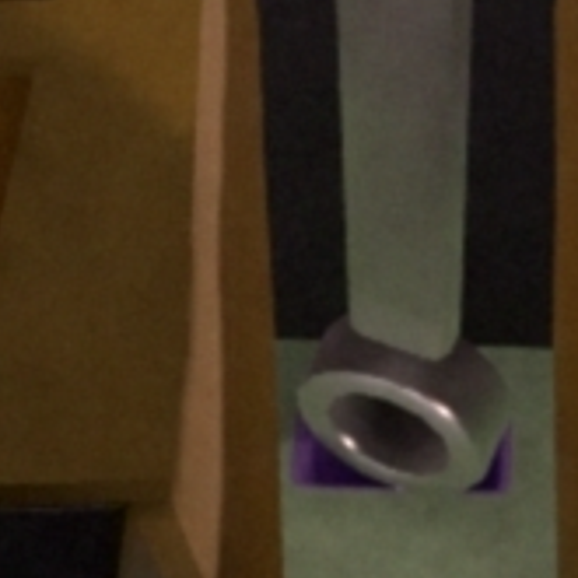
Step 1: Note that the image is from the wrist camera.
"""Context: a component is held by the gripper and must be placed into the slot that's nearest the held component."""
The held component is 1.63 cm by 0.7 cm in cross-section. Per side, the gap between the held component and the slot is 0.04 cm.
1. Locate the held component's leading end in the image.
[404, 455]
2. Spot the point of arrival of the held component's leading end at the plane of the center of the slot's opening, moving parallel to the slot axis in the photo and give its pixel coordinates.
[404, 466]
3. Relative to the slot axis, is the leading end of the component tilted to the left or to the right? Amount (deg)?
Left, 0.7°
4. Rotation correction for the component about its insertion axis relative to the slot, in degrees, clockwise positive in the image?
-20.4
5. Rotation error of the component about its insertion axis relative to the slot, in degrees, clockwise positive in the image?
+20.4
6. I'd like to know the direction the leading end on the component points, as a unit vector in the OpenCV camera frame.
[0.01, 0.60, 0.80]
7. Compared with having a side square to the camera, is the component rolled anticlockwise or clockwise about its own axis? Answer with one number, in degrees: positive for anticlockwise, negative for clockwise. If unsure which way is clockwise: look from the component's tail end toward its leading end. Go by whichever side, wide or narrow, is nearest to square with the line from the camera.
-23.1
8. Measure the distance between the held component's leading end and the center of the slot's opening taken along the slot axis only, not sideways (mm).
2 mm
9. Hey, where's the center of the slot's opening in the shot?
[401, 448]
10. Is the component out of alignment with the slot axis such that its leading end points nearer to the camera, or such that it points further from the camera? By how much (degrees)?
Further, 1.2°
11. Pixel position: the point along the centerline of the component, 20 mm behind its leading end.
[404, 319]
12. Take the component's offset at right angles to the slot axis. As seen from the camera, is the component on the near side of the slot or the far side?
near
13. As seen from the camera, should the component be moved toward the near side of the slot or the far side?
far
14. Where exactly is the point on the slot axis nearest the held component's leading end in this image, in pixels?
[401, 437]
